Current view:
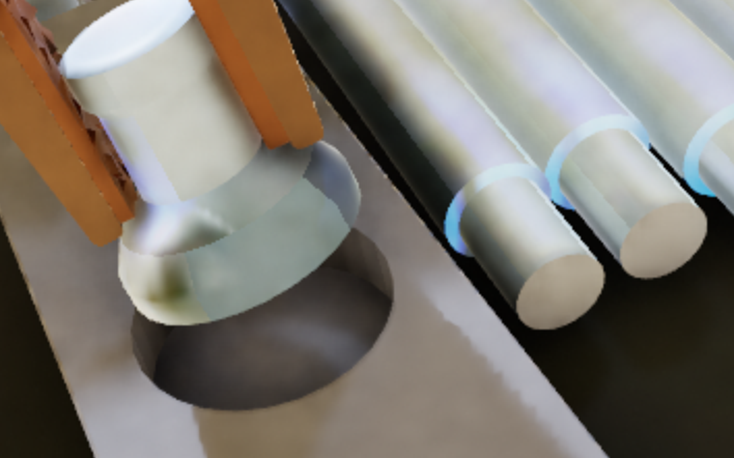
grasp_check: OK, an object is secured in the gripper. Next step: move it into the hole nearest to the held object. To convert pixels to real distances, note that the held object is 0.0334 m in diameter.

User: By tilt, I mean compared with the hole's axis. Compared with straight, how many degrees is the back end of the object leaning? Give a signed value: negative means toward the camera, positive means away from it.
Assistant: +13°

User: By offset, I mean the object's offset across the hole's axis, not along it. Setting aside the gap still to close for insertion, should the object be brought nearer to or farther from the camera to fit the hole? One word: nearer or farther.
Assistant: nearer

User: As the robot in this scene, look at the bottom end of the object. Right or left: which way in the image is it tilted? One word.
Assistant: right

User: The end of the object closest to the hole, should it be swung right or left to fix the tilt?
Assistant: It should be swung left.

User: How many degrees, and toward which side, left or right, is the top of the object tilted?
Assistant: 10 degrees, left
